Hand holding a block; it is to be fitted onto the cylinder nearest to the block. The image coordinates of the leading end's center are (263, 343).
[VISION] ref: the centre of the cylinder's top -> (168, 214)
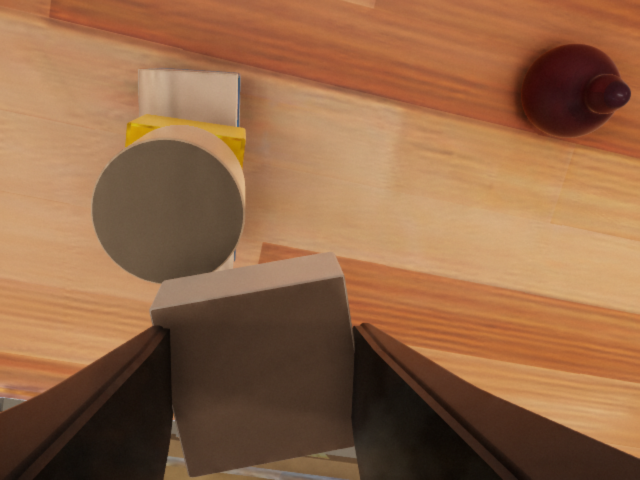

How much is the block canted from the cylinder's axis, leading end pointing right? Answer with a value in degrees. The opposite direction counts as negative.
1
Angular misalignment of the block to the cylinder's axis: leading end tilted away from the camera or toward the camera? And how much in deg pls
away, 1°
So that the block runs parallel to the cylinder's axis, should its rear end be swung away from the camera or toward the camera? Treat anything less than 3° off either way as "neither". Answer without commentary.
neither
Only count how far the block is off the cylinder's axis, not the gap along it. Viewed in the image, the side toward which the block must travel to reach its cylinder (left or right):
Left
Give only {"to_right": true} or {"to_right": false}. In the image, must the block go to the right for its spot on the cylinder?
{"to_right": false}
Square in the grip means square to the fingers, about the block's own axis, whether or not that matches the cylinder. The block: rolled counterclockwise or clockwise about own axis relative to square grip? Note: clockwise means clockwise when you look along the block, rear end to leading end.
counterclockwise
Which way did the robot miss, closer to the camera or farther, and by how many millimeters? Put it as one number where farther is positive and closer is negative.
+14.8 mm
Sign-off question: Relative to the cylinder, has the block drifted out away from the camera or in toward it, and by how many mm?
Out away from the camera, 14.8 mm
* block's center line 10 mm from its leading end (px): (263, 367)
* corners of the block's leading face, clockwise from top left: (161, 280), (333, 250), (356, 401), (196, 431)
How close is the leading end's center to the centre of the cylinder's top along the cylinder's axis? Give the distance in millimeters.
Can't tell exactly when looking along the axis: roughly 19 to 33 mm. A side view would settle it.
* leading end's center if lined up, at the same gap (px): (152, 245)
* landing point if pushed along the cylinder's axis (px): (260, 297)
